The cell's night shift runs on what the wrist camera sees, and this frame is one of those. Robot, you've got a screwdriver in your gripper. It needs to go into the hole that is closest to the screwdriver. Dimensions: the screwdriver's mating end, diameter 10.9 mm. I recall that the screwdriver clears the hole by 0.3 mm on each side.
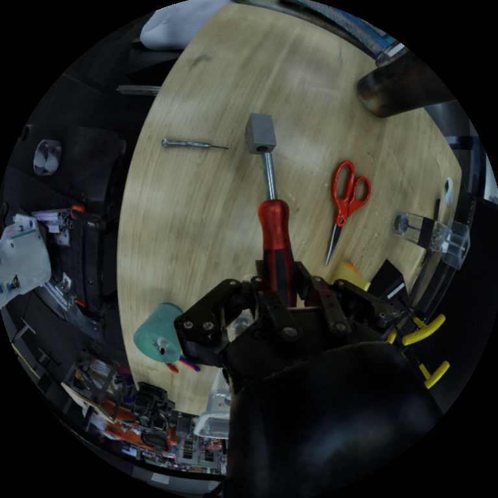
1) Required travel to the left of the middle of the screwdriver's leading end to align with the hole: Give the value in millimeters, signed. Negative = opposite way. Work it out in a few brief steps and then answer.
Leading end at x=266, y=154, hole at x=262, y=148
Gap along the axis ≈ 3.4 mm
Pushed straight in, it lands at x=265, y=151
Its miss has a component of 3.3 px to the right
Scale that way ≈ 1.03 px/mm
Offset = 3.3 / 1.03 = 3.2 mm
Final answer: 3.2
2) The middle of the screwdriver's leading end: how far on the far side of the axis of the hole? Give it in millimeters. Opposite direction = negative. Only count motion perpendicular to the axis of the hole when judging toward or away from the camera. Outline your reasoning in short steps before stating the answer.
Leading end at x=266, y=154, hole at x=262, y=148
Gap along the axis ≈ 3.4 mm
Pushed straight in, it lands at x=265, y=151
Its miss has a component of 3.4 px further from the camera
Scale that way ≈ 0.5 px/mm
Offset = 3.4 / 0.5 = 6.8 mm
Final answer: 6.8
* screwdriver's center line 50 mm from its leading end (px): x=272, y=202
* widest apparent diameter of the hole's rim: 12 px
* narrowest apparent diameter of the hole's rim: 6 px
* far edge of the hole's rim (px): x=262, y=151
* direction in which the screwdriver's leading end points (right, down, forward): [-0.09, -0.99, -0.04]
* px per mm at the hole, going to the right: 1.0
